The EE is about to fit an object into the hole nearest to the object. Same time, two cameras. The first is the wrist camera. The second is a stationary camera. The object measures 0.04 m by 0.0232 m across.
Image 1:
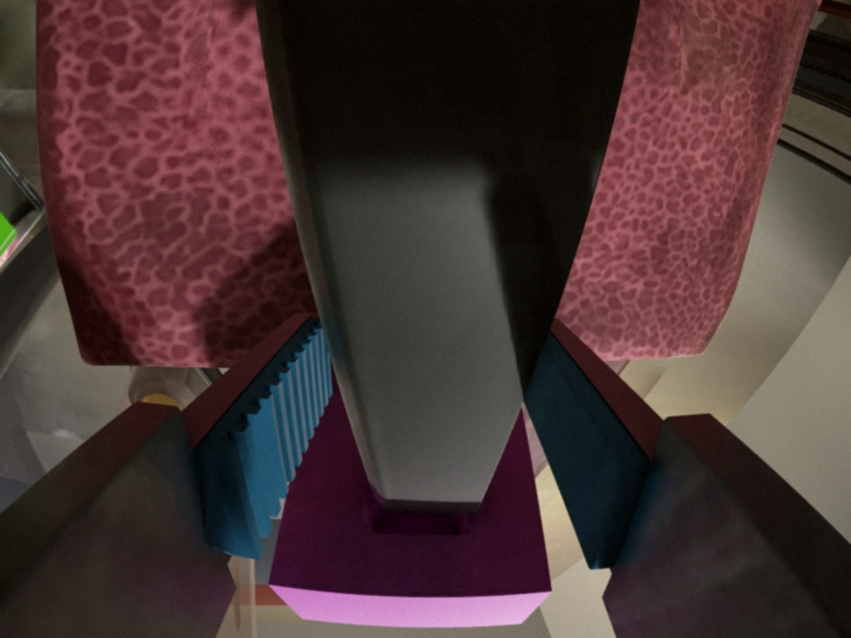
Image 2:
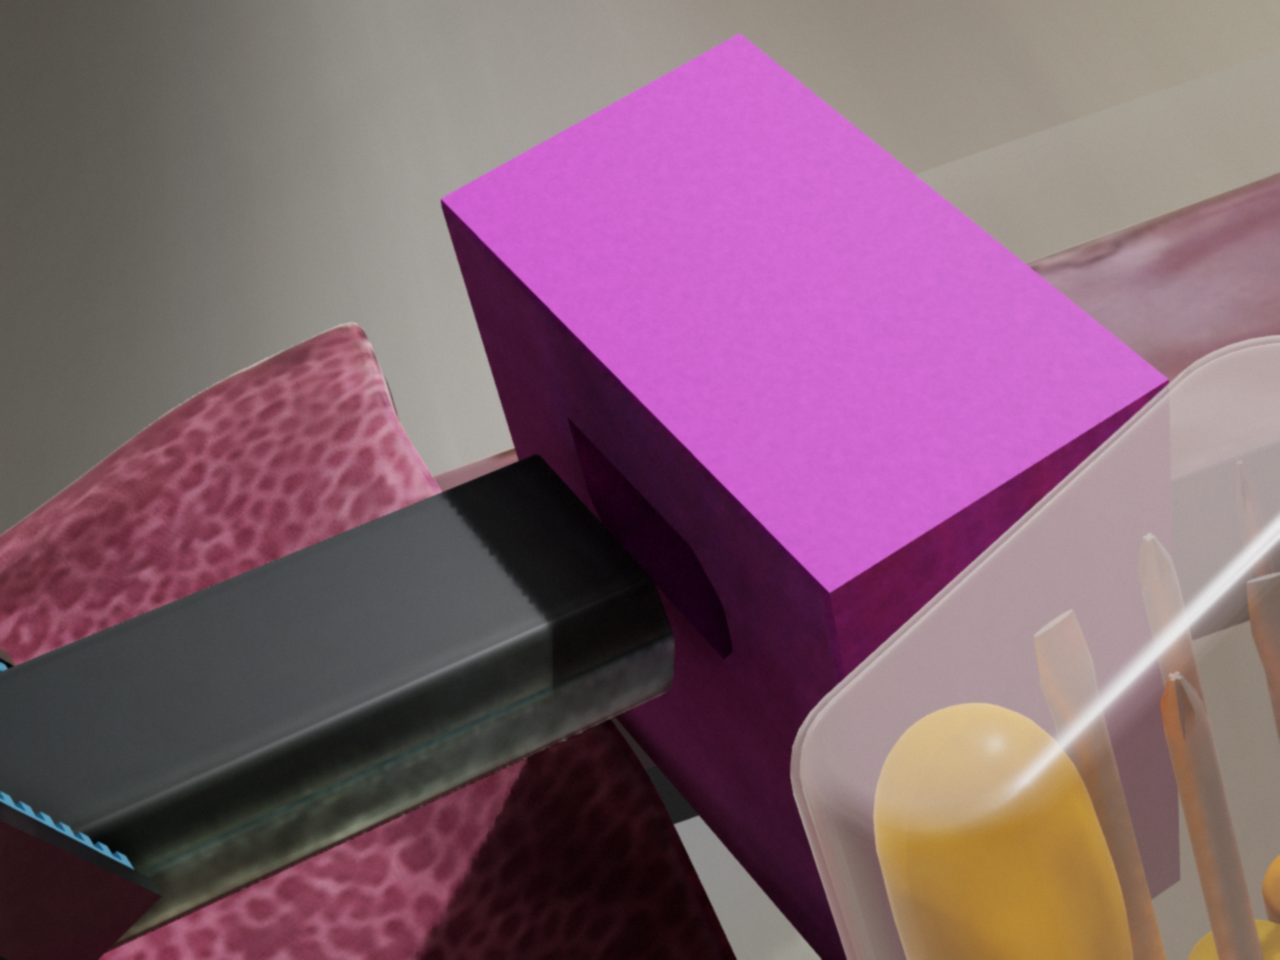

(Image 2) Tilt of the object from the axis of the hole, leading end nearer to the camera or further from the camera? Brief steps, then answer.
If it were straight, the object would be seen about 77° from end-on
It's seen about 68° from end-on
Its tail end leans 77 - 68 = 9° nearer to the camera, so its leading end points further from the camera
Final answer: Further
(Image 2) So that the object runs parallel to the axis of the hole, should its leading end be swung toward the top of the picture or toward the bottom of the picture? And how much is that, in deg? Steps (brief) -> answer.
Leading end at (605, 580)
50 mm back along its center line: (315, 707)
If it were straight, that would be at (326, 750)
The difference has a component of 42.9 px toward the top of the picture
At about 6.76 px/mm, that's 42.9 / 6.76 = 6.3 mm
Its tail end leans asin(6.3 / 50) = 7° that way, so its leading end points toward the bottom of the picture
Final answer: 7 degrees up
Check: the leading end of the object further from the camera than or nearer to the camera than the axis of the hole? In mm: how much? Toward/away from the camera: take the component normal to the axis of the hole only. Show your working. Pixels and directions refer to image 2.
Image 2: leading end at (605, 580), hole at (652, 544)
Image 1: leading end at (424, 485), hole at (414, 507)
Let g be the gap along the axis, d the offset away from image 2's camera, and s the offset downward in image 2
s ≈ 0.9 mm
In image 2 it looks 9.1 mm out along the axis: 0.97 g + 0.25 d = 9.1
In image 1 it looks 3.8 mm across the axis (right is positive): 0.66 d - 0.75 s = 3.8
Solving: g = 7.6 mm, d = 6.8 mm
Final answer: 6.8 mm further
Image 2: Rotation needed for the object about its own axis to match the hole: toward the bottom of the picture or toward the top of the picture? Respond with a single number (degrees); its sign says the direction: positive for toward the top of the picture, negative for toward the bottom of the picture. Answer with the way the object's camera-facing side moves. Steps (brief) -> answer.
Across its leading end, its midline runs from (538, 505) to (675, 660)
Matched to the hole, that would run from (538, 507) to (675, 659)
So it's rolled about 1° toward the bottom of the picture
Final answer: 1
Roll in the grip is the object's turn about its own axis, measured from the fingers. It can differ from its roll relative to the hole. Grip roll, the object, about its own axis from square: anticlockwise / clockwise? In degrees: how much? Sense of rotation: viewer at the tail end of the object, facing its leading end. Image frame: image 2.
0 degrees
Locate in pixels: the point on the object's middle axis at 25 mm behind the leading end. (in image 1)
(424, 462)
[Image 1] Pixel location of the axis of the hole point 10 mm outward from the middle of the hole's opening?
(414, 495)
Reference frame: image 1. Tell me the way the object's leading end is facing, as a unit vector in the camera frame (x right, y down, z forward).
[-0.01, 0.64, 0.76]
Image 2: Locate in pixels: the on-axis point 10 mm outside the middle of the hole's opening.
(597, 578)
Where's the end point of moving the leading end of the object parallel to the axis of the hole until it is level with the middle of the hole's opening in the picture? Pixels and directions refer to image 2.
(646, 555)
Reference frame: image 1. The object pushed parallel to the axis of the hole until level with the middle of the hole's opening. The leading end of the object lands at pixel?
(424, 494)
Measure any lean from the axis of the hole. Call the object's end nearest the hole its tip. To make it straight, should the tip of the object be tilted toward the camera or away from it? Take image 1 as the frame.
The tip should be tilted 12° toward the camera.
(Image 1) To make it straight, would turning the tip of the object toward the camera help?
Yes
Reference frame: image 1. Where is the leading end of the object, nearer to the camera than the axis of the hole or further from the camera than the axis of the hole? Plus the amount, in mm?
5.8 mm further
